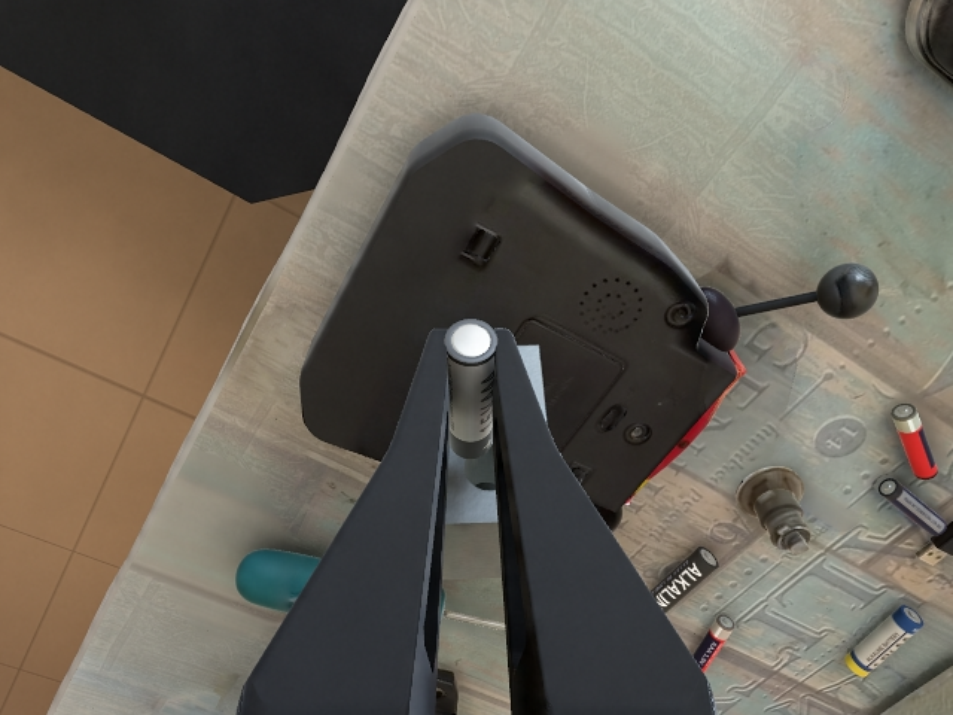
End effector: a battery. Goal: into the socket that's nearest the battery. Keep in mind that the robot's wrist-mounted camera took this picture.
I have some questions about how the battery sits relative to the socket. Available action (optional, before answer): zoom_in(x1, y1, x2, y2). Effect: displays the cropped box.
zoom_in(350, 290, 560, 500)
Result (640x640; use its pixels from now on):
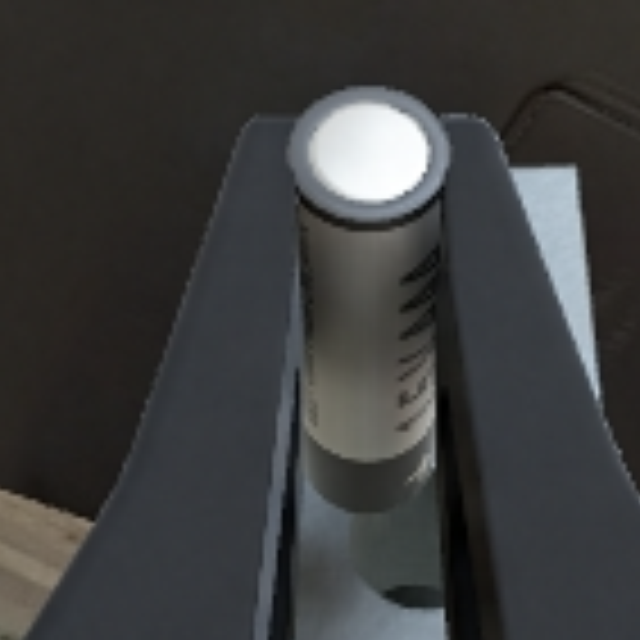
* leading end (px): (367, 464)
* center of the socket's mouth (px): (424, 537)
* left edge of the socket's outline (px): (347, 533)
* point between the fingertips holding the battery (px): (367, 164)
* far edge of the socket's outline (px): (427, 467)
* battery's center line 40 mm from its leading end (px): (368, 187)
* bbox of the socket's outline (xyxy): [348, 468, 500, 609]
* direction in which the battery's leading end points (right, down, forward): [-0.01, 0.54, 0.84]
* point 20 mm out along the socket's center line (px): (433, 430)
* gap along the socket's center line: 10.0 mm
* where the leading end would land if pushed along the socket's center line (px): (365, 516)
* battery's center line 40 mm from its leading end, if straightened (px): (374, 194)
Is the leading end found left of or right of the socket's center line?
left
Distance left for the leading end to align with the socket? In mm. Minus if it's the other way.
-4.9
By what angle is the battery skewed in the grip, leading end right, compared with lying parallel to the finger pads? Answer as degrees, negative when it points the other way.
0.1
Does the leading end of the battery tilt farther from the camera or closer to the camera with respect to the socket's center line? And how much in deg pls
closer, 0.7°
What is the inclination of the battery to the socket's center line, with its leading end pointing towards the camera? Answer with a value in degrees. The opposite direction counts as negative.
0.7
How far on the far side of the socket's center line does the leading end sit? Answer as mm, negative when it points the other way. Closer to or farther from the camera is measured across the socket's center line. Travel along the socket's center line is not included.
1.6
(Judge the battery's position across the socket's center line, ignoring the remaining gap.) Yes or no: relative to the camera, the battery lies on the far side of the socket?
Yes
